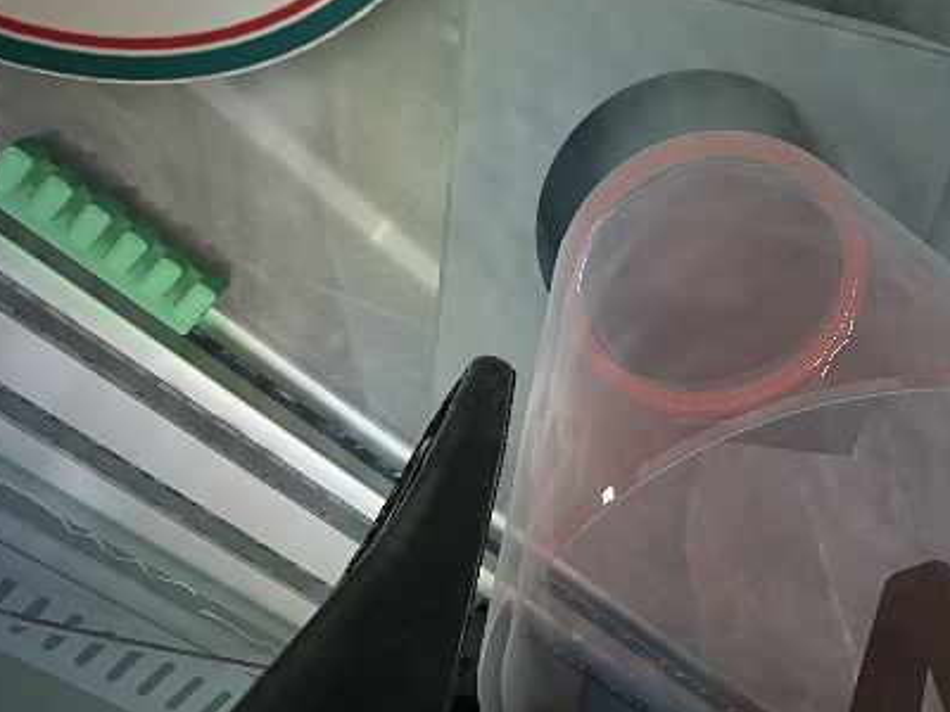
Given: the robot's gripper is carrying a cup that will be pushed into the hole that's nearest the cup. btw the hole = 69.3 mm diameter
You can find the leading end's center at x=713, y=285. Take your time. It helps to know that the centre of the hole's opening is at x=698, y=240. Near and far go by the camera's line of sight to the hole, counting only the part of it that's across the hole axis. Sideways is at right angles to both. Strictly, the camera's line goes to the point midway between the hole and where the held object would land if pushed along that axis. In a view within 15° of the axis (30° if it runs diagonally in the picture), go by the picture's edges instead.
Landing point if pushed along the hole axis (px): x=696, y=244
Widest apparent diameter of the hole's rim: 322 px
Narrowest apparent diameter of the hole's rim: 307 px
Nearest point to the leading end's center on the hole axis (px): x=715, y=280
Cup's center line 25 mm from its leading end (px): x=738, y=352
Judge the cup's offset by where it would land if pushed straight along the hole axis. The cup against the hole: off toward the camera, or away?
away
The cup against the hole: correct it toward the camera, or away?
toward the camera
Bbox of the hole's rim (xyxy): [536, 69, 853, 382]
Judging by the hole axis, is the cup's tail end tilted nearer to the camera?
No
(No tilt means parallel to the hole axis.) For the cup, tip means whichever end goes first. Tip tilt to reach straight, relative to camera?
6.3° away from the camera.
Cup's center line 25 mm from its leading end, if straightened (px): x=736, y=338
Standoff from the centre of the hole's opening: 2.41 cm
